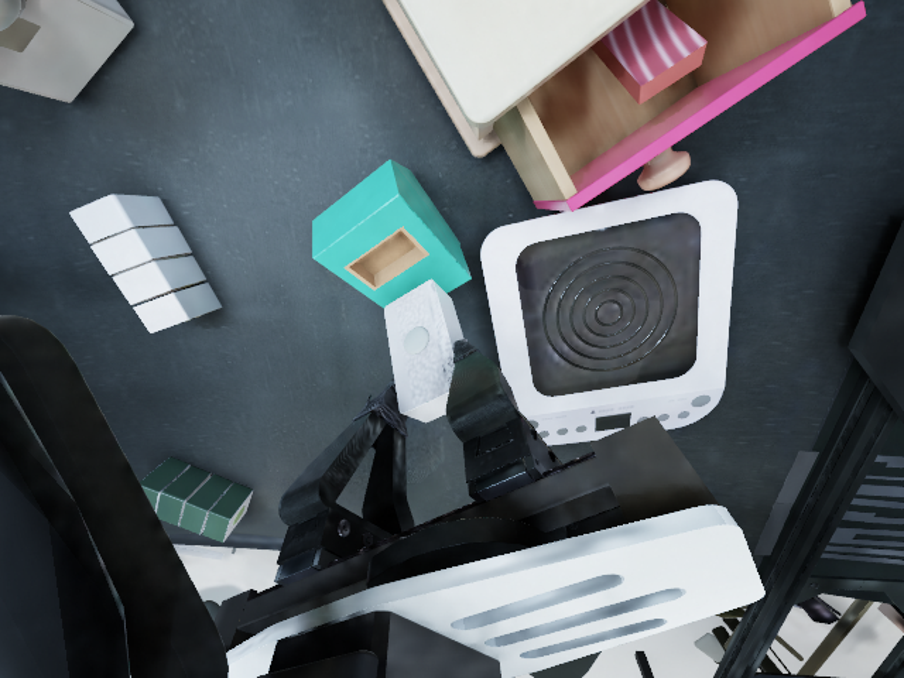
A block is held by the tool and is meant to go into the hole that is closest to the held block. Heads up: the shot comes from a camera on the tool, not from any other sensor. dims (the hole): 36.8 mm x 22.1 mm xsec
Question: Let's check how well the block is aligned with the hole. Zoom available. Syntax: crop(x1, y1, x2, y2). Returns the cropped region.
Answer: crop(270, 150, 570, 450)
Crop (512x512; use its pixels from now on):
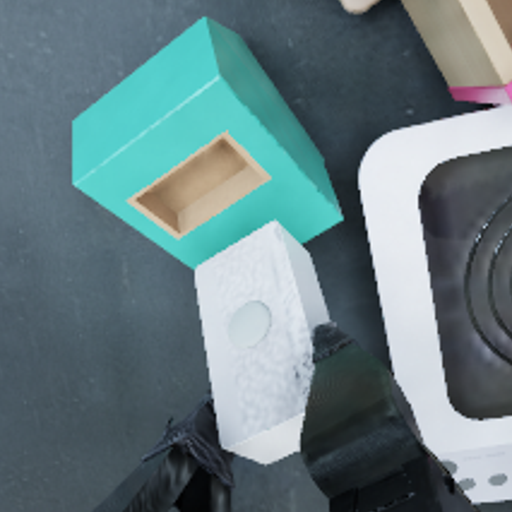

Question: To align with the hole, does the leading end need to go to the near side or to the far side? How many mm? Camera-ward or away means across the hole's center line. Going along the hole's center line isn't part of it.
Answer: 26.3 mm to the near side

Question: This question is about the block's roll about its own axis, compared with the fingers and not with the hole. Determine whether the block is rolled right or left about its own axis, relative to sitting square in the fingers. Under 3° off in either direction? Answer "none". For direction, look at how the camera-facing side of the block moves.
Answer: none

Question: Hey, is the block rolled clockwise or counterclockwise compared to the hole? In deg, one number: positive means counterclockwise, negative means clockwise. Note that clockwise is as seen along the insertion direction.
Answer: -0.9

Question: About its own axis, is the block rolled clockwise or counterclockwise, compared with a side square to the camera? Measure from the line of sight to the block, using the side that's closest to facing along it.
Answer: Counterclockwise

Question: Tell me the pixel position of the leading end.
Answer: (251, 258)

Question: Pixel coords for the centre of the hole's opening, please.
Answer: (200, 189)

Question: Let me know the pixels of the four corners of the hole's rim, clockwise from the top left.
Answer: (134, 199), (223, 137), (264, 179), (180, 234)

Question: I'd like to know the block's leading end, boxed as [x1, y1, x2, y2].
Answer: [194, 218, 307, 293]

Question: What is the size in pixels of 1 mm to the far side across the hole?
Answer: 2.4

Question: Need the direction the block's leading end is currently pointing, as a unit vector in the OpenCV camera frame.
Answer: [-0.22, -0.81, 0.55]

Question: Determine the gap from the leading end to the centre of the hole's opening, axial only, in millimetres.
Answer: 10.6

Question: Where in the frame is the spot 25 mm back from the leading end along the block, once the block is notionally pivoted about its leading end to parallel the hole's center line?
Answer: (264, 313)

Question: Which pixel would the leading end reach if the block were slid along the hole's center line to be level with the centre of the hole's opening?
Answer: (246, 237)
